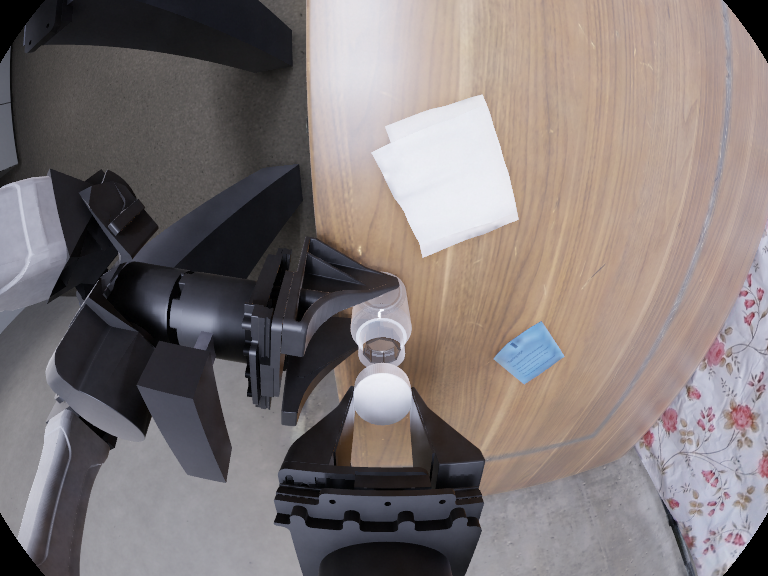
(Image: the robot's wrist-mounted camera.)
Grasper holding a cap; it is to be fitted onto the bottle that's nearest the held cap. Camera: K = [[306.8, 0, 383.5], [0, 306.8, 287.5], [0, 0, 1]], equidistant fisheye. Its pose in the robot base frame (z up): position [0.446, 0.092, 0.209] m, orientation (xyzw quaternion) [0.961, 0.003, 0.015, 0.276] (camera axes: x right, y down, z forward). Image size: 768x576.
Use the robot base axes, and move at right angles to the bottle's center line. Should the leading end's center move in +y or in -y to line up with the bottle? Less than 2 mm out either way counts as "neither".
+y
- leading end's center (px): (382, 388)
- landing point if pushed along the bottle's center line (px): (381, 365)
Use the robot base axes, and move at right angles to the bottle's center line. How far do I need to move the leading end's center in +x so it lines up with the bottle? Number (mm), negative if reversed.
0.0
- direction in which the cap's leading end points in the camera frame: [-0.01, -0.11, 0.99]
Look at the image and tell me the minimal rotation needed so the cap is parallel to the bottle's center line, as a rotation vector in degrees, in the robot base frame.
[26, 1, 0]
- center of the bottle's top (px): (381, 352)
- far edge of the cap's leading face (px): (383, 412)
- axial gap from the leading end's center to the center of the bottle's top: 21.7 mm
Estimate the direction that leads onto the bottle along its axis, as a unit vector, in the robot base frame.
[0.00, 0.00, -1.00]
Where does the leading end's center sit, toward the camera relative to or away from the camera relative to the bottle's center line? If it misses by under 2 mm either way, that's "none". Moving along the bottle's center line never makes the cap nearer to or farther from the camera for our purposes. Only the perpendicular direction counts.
away
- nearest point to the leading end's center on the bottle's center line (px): (382, 375)
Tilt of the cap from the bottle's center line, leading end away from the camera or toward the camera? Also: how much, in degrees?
away, 26°
